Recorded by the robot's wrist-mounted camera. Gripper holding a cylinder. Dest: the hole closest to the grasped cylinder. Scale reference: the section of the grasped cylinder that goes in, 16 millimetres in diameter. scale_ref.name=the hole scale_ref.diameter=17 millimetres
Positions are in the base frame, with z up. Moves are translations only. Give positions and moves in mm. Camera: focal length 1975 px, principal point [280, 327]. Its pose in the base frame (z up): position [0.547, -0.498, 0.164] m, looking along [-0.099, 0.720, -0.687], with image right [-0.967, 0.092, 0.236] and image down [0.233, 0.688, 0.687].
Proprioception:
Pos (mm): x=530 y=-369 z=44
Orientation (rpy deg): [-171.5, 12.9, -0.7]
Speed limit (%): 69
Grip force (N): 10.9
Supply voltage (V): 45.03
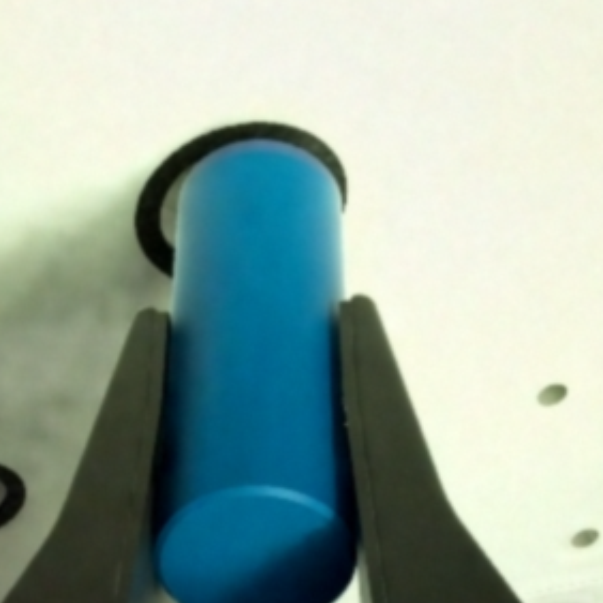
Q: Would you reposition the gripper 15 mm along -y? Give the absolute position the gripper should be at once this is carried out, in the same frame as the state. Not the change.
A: x=530 y=-384 z=44
